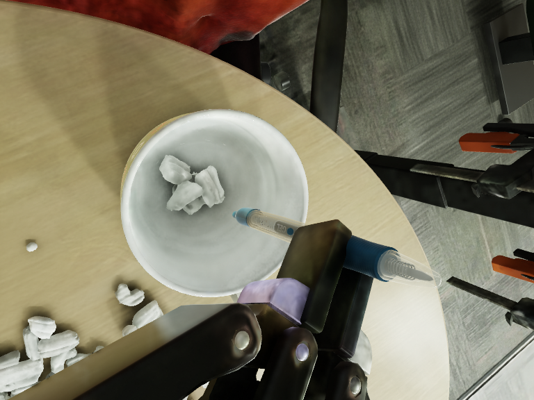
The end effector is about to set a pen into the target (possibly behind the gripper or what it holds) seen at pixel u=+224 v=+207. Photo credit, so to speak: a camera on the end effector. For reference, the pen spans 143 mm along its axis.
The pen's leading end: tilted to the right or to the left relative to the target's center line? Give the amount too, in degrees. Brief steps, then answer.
Leading end at [235, 214]
50 mm back along its center line: [272, 227]
If it were straight, that would be at [267, 238]
The difference has a component of 6.0 px to the right
At about 1.97 px/mm, that's 6.0 / 1.97 = 3.0 mm
Its tail end leans asin(3.0 / 50) = 3° that way, so its leading end points to the left
Answer: Left, 3°
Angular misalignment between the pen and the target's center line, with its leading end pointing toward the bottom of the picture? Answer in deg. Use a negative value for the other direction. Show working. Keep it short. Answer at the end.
Leading end at [235, 214]
50 mm back along its center line: [272, 227]
If it were straight, that would be at [267, 238]
The difference has a component of 10.1 px toward the top of the picture
At about 2.03 px/mm, that's 10.1 / 2.03 = 5.0 mm
Its tail end leans asin(5.0 / 50) = 6° that way, so its leading end points toward the bottom of the picture
Answer: 6
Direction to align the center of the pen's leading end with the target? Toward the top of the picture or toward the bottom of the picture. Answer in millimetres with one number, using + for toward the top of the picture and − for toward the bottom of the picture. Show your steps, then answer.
Leading end at [235, 214], target at [224, 207]
Gap along the axis ≈ 13.7 mm
Pushed straight in, it lands at [228, 209]
Its miss has a component of 2.1 px toward the bottom of the picture
Scale that way ≈ 1.56 px/mm
Offset = 2.1 / 1.56 = 1.3 mm
Answer: 1.3
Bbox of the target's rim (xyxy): [127, 115, 304, 292]
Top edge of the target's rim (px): [222, 114]
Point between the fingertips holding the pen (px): [337, 241]
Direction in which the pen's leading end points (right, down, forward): [-0.43, -0.09, 0.90]
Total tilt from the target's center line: 7°
